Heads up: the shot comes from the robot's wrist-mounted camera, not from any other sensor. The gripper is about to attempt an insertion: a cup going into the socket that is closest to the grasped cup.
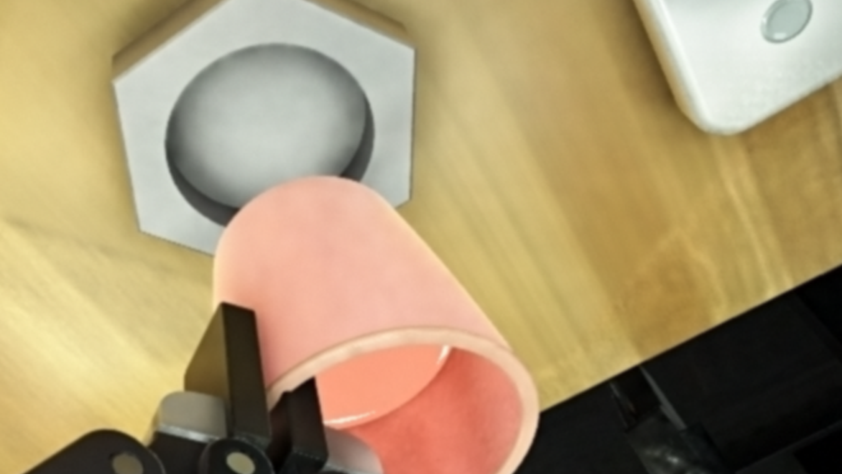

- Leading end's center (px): [306, 255]
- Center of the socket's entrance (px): [270, 145]
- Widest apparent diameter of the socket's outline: 211 px
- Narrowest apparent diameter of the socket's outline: 188 px
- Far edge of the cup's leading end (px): [322, 322]
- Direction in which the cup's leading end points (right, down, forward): [-0.18, -0.64, 0.74]
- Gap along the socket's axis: 29.0 mm
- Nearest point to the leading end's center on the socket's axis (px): [283, 202]
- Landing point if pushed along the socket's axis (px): [291, 195]

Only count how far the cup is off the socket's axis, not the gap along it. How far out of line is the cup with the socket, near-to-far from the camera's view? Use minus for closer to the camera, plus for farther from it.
+16.4 mm

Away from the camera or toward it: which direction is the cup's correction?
Toward the camera.

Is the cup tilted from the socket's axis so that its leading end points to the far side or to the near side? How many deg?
3° to the near side

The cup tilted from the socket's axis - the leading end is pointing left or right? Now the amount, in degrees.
5° left
